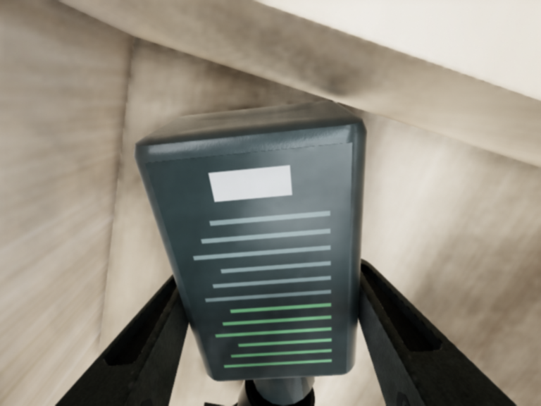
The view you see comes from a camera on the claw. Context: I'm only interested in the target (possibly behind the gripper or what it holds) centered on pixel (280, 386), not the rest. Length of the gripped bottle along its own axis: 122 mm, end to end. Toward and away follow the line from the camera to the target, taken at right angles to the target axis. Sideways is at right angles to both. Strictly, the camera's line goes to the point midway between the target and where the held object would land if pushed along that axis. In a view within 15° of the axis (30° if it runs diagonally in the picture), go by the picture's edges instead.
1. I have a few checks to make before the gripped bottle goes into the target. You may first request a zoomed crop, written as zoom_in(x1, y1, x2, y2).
zoom_in(130, 86, 450, 406)
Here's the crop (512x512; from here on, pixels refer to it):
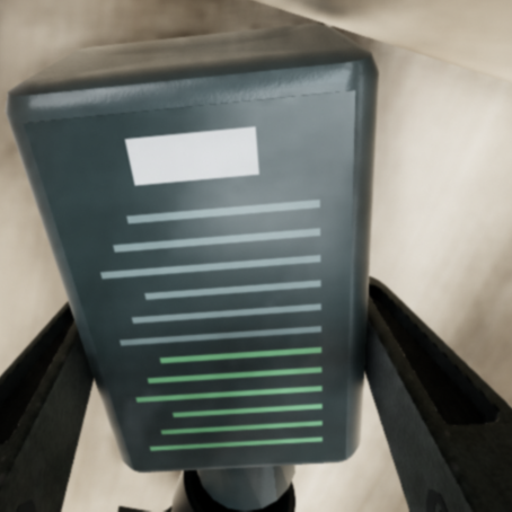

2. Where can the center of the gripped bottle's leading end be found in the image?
(246, 456)

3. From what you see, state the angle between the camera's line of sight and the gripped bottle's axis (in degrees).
33°

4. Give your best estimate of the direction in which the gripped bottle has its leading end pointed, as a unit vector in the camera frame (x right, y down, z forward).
[0.10, 0.89, 0.45]

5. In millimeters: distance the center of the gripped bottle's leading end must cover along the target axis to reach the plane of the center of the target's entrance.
8.6 mm

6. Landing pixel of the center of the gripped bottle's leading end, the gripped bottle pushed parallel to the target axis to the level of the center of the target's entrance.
(238, 475)

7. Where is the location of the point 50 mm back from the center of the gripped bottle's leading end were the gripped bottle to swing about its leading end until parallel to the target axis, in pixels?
(300, 326)

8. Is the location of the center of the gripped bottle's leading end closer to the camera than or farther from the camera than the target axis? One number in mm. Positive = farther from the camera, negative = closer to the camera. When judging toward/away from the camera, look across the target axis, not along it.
1.3

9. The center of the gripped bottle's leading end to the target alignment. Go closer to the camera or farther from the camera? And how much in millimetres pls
Closer, 1.3 mm

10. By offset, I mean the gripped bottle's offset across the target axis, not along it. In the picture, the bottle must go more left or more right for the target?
More right

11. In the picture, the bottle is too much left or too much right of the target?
Too much left

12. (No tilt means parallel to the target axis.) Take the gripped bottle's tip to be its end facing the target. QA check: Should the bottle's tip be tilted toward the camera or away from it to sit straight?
The tip should be tilted 15° toward the camera.
